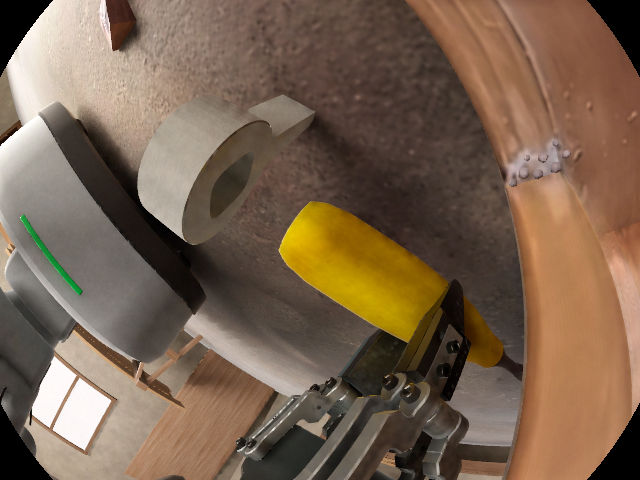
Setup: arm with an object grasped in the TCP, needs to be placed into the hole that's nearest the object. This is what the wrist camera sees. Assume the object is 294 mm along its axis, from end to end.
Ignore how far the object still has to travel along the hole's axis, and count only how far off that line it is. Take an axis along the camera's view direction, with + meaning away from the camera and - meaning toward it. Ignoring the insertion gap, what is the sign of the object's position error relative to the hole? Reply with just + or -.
-
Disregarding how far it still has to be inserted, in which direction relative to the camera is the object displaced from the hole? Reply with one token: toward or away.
toward
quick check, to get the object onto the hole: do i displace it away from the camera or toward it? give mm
away from the camera, 4.7 mm
